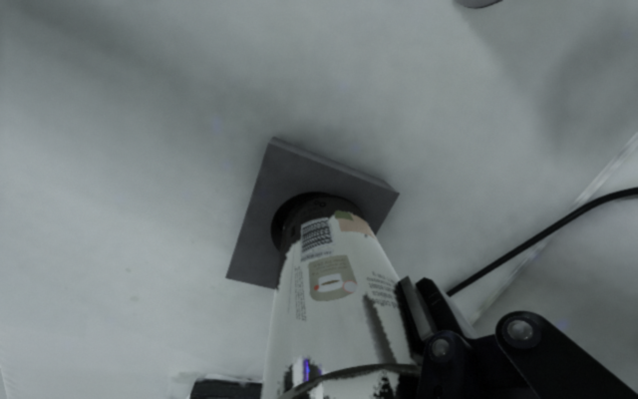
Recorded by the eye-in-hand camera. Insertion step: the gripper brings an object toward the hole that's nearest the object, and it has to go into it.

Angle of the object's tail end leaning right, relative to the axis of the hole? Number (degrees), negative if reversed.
-1

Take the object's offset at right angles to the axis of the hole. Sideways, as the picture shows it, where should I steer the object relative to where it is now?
Further left

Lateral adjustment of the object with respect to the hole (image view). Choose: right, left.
Left

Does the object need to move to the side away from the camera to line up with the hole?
No

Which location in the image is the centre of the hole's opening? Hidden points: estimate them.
[313, 231]

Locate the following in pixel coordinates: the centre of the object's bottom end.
[325, 233]

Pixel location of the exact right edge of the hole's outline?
[355, 223]

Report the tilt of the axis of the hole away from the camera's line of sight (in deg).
32

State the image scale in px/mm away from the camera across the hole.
1.0

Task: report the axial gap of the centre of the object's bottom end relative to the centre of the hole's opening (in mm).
1.5

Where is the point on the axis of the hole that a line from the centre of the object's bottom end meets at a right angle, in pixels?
[314, 232]

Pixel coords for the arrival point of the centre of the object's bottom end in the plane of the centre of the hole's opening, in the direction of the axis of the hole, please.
[324, 232]
